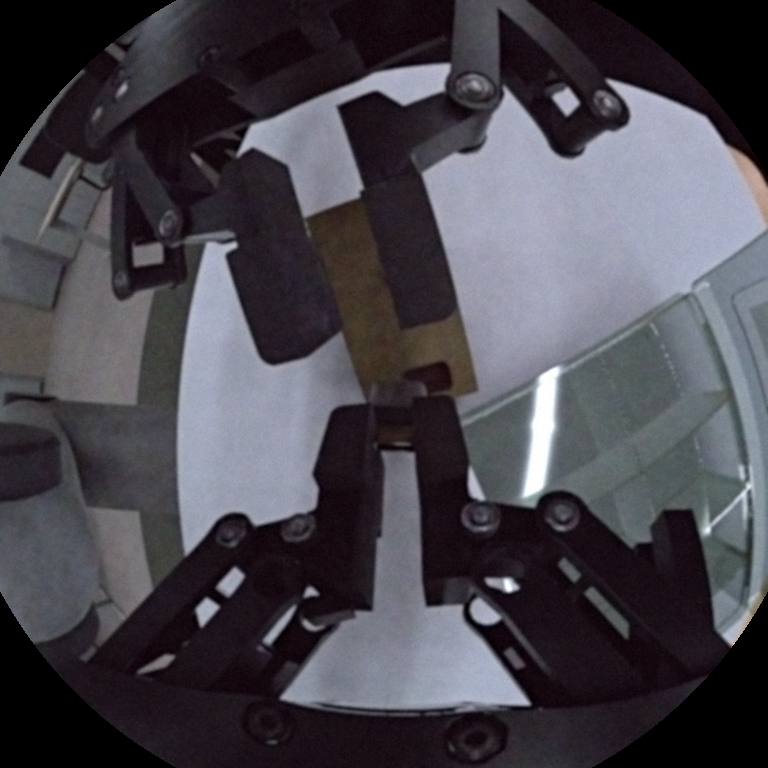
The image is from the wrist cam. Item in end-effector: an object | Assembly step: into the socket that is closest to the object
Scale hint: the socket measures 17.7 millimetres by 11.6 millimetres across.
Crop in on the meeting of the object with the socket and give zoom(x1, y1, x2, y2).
zoom(280, 300, 500, 520)
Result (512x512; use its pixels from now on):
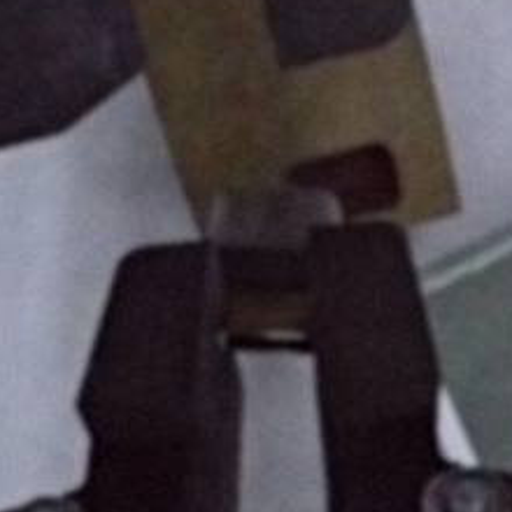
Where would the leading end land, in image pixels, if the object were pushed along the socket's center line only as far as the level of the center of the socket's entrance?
(283, 140)
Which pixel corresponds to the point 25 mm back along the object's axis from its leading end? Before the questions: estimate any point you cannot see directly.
(268, 337)
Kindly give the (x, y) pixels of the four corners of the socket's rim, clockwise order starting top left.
(280, 167), (389, 138), (405, 205), (300, 233)
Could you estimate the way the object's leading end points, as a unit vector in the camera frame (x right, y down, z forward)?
[0.07, -0.35, 0.94]
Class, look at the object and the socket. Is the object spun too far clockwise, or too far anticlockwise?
clockwise
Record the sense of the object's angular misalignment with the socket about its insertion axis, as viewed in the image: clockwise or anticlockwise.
clockwise
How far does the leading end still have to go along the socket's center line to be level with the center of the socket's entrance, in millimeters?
33.2 mm
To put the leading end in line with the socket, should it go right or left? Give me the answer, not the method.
Right
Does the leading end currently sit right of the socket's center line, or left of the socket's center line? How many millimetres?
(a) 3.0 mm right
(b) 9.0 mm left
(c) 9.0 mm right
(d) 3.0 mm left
b
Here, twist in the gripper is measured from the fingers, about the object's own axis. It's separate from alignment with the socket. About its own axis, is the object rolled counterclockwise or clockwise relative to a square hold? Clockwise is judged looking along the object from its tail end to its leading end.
Clockwise
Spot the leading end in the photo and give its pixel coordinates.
(277, 217)
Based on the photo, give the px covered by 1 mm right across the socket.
6.3
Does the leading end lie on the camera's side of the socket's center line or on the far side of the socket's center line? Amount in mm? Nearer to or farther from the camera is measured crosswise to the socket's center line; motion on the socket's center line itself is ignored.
Camera's side, 8.3 mm
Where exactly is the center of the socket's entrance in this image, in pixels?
(344, 186)
